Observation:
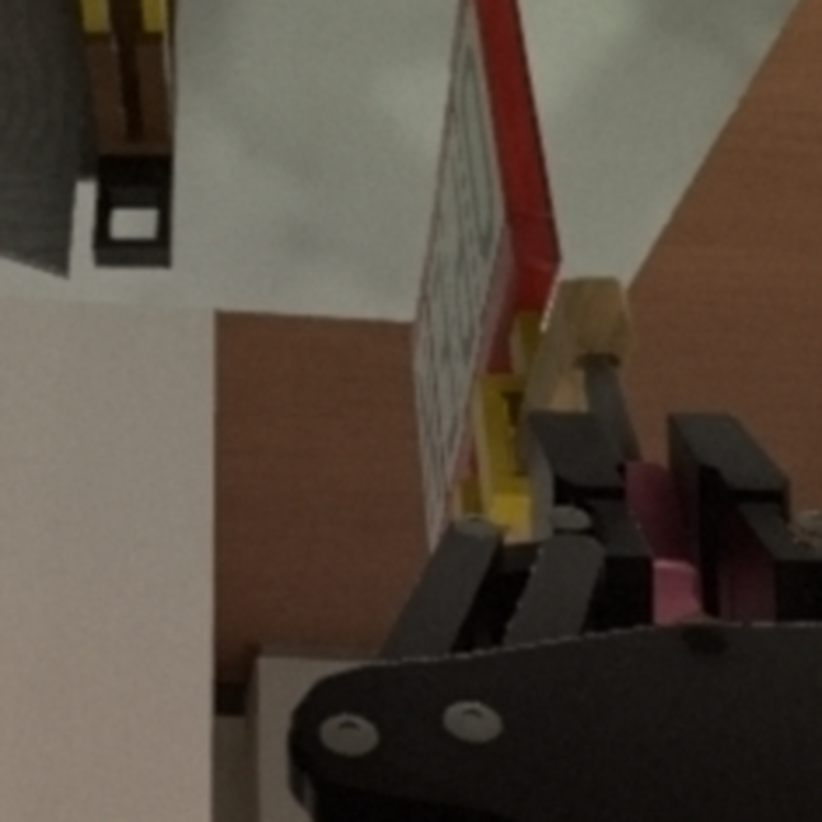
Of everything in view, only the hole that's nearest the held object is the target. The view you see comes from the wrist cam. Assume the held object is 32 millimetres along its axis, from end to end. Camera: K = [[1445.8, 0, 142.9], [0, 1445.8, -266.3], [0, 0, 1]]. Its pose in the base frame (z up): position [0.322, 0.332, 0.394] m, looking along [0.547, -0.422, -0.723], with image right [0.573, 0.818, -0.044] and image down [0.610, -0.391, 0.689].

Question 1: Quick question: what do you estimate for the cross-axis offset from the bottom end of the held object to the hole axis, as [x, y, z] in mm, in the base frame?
[3.4, -1.2, 0.0]
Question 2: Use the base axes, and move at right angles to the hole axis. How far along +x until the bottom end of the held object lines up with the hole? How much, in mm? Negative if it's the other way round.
+3
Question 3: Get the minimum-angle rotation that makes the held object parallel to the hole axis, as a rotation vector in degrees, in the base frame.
[8, 11, 0]
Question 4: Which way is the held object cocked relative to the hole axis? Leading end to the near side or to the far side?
far side
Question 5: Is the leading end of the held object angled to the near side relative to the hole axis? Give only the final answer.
no
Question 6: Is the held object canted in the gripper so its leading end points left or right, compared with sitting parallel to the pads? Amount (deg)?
0°
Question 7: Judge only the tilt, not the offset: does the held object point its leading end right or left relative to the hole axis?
left
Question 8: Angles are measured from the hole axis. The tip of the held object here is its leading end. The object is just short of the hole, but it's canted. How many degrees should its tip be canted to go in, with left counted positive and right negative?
-4°
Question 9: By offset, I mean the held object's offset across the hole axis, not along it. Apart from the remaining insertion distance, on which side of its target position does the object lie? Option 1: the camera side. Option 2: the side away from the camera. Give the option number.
1
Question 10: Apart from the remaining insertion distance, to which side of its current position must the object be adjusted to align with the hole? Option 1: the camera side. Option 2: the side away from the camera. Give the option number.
2
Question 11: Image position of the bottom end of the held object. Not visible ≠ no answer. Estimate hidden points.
[594, 356]
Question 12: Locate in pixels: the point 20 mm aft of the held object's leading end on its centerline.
[630, 497]
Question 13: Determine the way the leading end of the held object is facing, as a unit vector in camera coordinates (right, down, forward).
[0.05, -0.50, 0.86]
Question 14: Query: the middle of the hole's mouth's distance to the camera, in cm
22.7 cm
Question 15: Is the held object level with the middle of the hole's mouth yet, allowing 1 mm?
yes
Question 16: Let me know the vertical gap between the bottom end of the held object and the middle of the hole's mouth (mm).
1
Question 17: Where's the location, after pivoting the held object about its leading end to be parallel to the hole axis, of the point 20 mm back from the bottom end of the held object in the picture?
[623, 515]
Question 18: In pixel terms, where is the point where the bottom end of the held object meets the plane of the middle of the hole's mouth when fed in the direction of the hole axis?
[593, 351]
